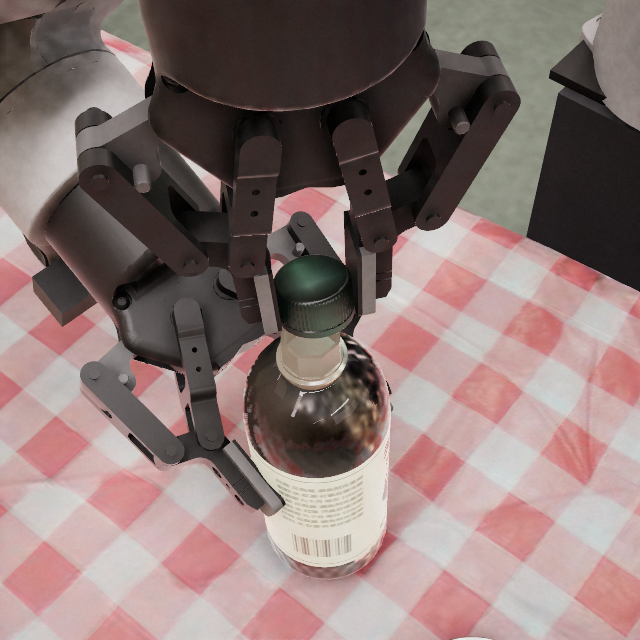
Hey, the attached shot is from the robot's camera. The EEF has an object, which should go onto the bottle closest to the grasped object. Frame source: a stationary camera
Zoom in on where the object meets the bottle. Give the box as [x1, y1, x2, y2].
[250, 270, 380, 400]
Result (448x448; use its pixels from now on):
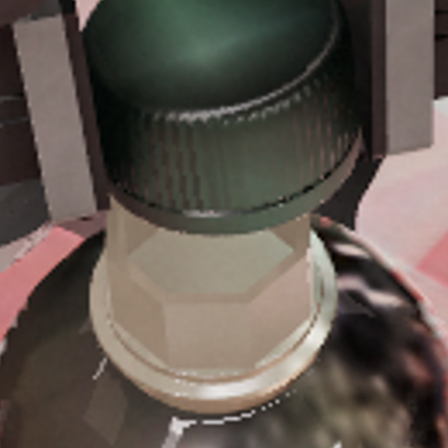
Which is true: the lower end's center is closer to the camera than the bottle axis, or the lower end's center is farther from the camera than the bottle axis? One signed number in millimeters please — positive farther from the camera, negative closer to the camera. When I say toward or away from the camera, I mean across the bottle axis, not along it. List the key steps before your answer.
Lower end at (228, 144), bottle at (207, 219)
Gap along the axis ≈ 8.0 mm
Pushed straight on, it lands at (231, 185)
Its miss has a component of 32.7 px farther from the camera
Scale that way ≈ 7.27 px/mm
Offset = 32.7 / 7.27 = 4.5 mm
=> 4.5
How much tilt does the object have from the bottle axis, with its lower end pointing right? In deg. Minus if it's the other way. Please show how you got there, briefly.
Lower end at (228, 144)
10 mm back along its center line: (219, 77)
If it were straight, that would be at (224, 90)
The difference has a component of 4.1 px left
At about 9.18 px/mm, that's 4.1 / 9.18 = 0.4 mm
Its rear end leans asin(0.4 / 10) = 2° that way, so its lower end points right
=> 2
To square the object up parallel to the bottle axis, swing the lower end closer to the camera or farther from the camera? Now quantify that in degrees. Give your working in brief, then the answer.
If it were straight, the object would be seen about 36° from end-on
It's seen about 47° from end-on
Its rear end leans 47 - 36 = 11° farther from the camera, so its lower end points closer to the camera
=> 11° farther
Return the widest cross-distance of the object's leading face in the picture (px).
267
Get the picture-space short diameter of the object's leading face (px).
181
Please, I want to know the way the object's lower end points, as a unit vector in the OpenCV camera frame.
[0.09, 0.72, 0.69]
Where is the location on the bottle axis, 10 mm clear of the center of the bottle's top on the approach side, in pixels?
(203, 168)
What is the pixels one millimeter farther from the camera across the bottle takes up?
7.3
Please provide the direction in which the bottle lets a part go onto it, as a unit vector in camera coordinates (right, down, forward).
[0.04, 0.58, 0.82]
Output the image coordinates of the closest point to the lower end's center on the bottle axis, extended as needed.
(204, 179)
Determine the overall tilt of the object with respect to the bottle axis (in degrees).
12
